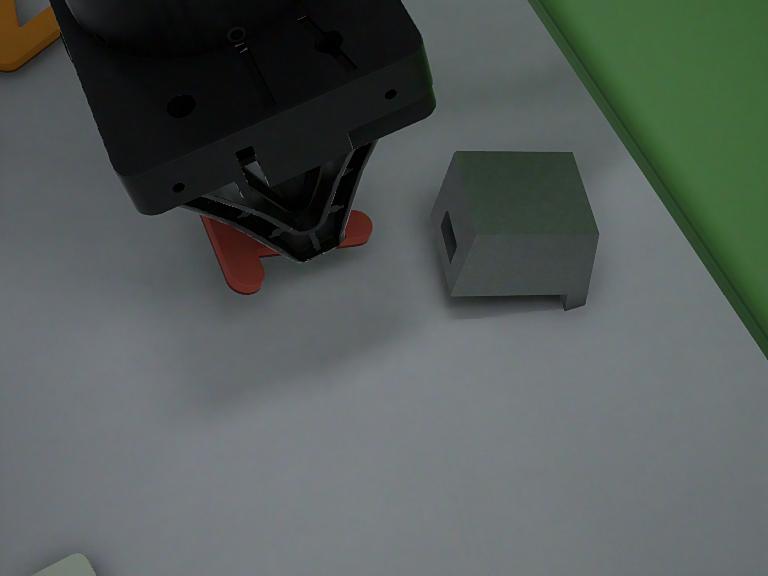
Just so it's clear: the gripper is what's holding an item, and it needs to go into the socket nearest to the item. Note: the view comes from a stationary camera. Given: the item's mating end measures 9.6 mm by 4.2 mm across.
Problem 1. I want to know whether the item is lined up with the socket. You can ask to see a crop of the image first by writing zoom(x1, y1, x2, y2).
zoom(320, 160, 480, 320)
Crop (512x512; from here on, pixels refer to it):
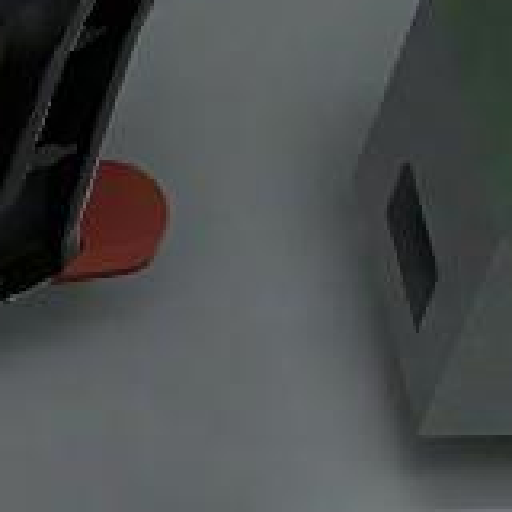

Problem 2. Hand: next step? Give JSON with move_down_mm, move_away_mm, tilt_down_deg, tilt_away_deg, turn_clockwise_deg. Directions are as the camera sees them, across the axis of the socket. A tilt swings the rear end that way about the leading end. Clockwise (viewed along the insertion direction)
{"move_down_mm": 3.0, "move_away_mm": -8.5, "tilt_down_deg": -6, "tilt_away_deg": 9, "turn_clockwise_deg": 1}
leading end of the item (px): (161, 209)
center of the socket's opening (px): (412, 243)
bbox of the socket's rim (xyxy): [385, 154, 439, 334]
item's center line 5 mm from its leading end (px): (107, 215)
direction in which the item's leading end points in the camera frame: [0.90, -0.13, 0.42]

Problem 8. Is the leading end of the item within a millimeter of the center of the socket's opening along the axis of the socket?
no
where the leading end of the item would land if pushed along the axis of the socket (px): (379, 208)
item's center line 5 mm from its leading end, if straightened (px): (103, 209)
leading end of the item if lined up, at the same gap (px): (190, 245)
